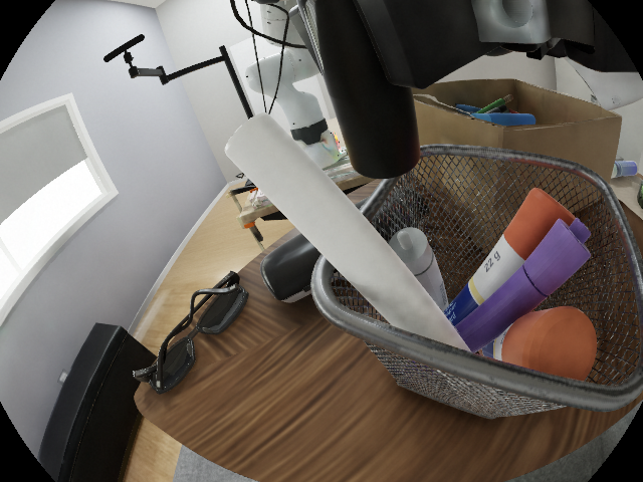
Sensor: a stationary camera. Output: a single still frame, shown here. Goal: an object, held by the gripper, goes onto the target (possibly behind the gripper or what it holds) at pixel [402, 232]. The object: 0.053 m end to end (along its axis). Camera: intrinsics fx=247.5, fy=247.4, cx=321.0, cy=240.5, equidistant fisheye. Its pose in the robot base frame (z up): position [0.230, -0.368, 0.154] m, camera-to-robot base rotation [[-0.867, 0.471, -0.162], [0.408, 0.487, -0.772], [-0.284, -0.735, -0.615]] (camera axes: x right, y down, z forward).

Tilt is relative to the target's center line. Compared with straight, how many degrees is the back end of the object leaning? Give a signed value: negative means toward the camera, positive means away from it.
-16°
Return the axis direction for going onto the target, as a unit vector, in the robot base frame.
[0.00, 0.00, -1.00]
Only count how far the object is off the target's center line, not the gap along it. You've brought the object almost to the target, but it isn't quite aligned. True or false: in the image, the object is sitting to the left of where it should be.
True
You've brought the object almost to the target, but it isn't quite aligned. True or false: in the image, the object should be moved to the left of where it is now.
False
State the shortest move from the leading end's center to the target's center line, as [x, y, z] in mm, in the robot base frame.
[-2.3, 0.0, 0.0]
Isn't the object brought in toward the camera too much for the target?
Yes
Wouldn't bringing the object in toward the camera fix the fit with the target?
No
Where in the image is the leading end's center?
[385, 154]
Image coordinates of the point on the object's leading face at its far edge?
[381, 135]
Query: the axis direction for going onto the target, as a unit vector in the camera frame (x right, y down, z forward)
[0.28, 0.74, 0.62]
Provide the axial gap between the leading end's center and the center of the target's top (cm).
2.8 cm
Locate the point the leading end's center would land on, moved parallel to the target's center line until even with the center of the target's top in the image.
[397, 236]
